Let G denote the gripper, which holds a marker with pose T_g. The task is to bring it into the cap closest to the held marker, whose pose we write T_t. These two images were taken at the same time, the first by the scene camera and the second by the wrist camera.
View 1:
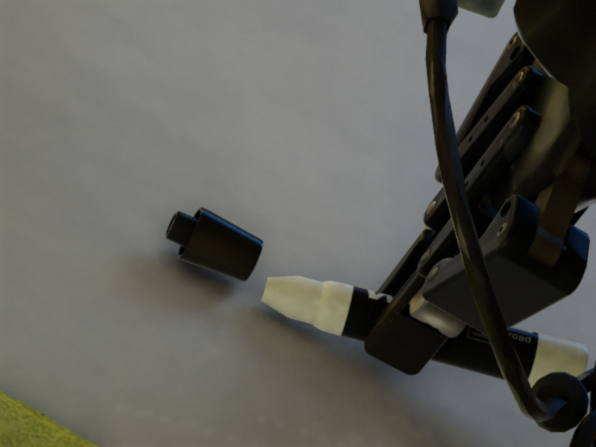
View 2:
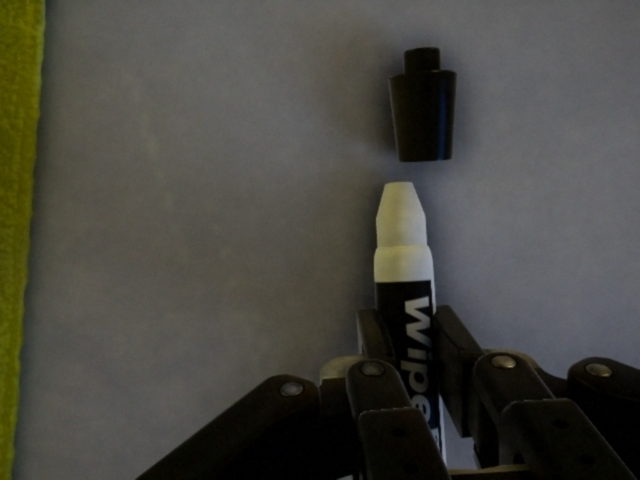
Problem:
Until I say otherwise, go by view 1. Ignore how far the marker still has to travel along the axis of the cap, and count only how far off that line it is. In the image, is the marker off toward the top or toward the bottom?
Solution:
Bottom

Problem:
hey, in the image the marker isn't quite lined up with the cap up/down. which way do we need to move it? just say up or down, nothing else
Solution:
up

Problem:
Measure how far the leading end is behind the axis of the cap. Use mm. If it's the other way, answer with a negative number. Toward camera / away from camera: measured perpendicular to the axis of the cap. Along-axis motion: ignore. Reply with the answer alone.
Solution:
-4

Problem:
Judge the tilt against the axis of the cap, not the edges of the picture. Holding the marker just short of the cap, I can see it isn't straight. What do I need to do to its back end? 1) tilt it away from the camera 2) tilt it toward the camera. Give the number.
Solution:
1
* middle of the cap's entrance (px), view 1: (252, 260)
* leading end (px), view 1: (264, 289)
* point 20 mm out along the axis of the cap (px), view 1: (306, 285)
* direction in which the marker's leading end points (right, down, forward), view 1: [-0.97, -0.26, -0.03]
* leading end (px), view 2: (398, 183)
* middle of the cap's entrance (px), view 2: (425, 159)
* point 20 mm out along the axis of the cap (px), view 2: (427, 228)
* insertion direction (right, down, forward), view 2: [-0.06, -0.98, -0.16]
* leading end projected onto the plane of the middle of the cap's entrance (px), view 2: (397, 160)
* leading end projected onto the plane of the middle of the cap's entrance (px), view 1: (245, 280)

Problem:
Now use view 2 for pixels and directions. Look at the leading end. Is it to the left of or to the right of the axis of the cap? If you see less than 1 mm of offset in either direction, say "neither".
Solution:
left

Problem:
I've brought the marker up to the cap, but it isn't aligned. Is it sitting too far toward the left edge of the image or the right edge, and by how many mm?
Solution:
The left edge, 8 mm
